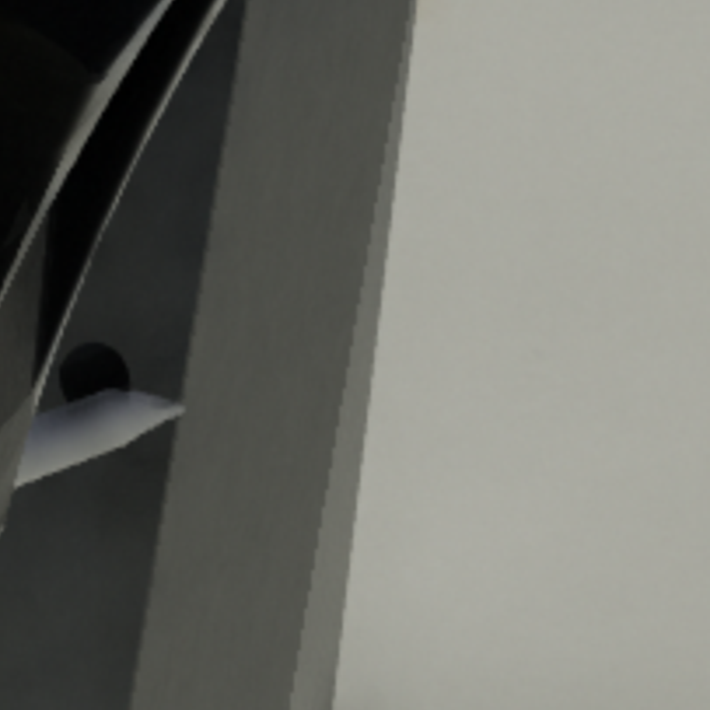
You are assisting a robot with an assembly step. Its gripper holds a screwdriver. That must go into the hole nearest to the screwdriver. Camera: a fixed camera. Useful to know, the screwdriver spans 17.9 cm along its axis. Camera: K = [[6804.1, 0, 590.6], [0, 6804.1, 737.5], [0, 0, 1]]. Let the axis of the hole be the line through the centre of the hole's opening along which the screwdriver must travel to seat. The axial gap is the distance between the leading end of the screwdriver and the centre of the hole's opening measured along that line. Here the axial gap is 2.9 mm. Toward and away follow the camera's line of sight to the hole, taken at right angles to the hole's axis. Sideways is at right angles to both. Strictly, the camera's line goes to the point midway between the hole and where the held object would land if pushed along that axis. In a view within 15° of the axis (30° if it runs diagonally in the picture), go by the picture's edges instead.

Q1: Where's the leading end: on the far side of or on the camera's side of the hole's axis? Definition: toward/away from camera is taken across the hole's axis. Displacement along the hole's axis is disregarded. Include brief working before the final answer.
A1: Leading end at (156, 401), hole at (94, 379)
Gap along the axis ≈ 2.9 mm
Pushed straight in, it lands at (167, 397)
Its miss has a component of 60.2 px towards the camera
Scale that way ≈ 10.57 px/mm
Offset = 60.2 / 10.57 = 5.7 mm
=> Camera's side

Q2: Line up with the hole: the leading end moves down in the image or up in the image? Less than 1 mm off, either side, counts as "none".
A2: Up

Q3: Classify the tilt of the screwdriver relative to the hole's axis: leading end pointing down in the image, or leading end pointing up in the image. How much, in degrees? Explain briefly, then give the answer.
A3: Leading end at (156, 401)
20 mm back along its center line: (83, 429)
If it were straight, that would be at (81, 434)
The difference has a component of 3.8 px up in the image
At about 11.75 px/mm, that's 3.8 / 11.75 = 0.3 mm
Its rear end leans asin(0.3 / 20) = 1° that way, so its leading end points down in the image
=> Down, 1 degree

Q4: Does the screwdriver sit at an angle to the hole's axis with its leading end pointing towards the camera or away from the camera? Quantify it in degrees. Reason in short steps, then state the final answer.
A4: Leading end at (156, 401)
20 mm back along its center line: (83, 429)
If it were straight, that would be at (81, 434)
The difference has a component of 3.6 px towards the camera
At about 10.95 px/mm, that's 3.6 / 10.95 = 0.3 mm
Its rear end leans asin(0.3 / 20) = 1° that way, so its leading end points away from the camera
=> Away, 1 degree

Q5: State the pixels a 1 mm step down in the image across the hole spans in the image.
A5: 11.3

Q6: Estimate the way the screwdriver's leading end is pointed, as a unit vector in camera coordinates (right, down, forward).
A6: [0.25, -0.16, 0.95]

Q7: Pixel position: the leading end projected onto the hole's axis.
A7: (83, 383)

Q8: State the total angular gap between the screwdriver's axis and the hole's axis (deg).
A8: 1 degree
